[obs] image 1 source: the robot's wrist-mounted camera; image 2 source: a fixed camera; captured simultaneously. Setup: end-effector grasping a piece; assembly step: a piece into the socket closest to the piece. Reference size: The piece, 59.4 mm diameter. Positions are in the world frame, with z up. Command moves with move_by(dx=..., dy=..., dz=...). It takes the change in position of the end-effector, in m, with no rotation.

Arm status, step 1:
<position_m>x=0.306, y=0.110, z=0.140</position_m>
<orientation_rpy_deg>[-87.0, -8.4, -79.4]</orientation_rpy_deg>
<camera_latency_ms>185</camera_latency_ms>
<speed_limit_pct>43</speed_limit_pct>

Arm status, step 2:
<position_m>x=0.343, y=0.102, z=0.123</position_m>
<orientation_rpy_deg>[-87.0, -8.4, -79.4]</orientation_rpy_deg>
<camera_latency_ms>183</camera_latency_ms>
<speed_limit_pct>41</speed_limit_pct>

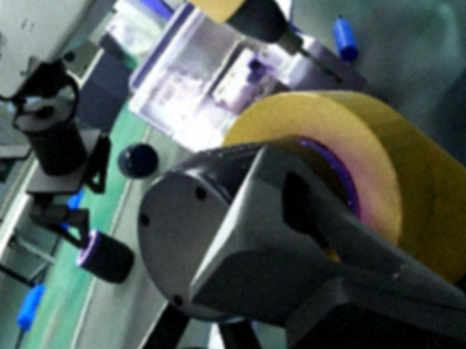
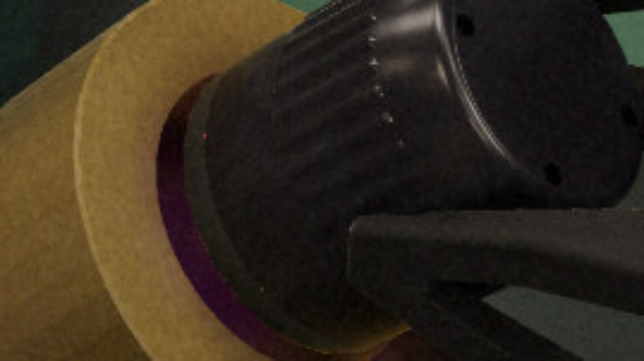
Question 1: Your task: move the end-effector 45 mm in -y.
move_by(dx=0.000, dy=-0.045, dz=0.000)

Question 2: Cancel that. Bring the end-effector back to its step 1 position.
move_by(dx=-0.037, dy=0.008, dz=0.017)

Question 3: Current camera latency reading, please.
183 ms
